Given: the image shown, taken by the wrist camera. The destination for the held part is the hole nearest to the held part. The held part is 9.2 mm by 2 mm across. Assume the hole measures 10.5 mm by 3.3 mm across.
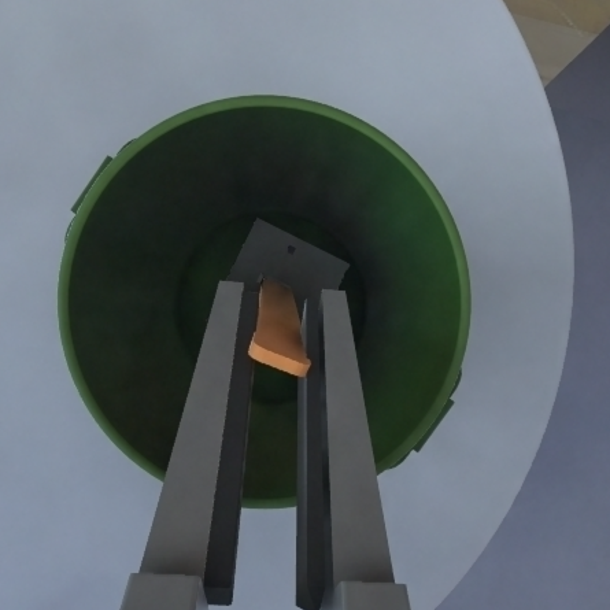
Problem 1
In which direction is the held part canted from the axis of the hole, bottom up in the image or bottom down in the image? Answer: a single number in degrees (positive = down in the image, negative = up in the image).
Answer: -12
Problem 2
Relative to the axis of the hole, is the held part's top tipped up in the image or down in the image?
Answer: down
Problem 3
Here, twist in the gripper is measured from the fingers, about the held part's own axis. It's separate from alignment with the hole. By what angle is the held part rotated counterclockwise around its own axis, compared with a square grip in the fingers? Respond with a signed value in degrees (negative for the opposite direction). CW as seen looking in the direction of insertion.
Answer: -18
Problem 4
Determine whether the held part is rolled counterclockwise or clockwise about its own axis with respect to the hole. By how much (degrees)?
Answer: counterclockwise, 4°
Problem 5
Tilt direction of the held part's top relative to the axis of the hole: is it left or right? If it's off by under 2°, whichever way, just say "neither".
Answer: neither
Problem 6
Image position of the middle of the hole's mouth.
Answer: (274, 284)
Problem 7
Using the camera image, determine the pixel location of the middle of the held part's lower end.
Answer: (276, 286)
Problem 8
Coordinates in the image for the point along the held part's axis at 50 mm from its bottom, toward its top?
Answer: (278, 323)
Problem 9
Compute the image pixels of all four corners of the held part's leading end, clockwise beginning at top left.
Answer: (264, 278), (291, 289), (288, 295), (261, 284)
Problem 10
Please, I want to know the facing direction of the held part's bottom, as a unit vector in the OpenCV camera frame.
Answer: [-0.04, -0.25, 0.97]
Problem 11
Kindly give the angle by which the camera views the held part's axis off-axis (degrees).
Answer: 8°
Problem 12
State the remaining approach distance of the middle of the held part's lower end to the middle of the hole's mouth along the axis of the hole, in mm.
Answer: Can't tell exactly when looking along the axis: about 0 to 8 mm. A look from the side would settle it.
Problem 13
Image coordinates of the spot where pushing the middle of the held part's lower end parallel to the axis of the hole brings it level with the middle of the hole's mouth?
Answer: (276, 286)
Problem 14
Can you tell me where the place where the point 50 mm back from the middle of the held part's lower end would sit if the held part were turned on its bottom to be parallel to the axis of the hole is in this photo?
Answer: (278, 272)
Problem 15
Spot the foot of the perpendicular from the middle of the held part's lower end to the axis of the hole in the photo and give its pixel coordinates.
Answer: (274, 283)
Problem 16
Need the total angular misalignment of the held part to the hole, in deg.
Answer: 12°
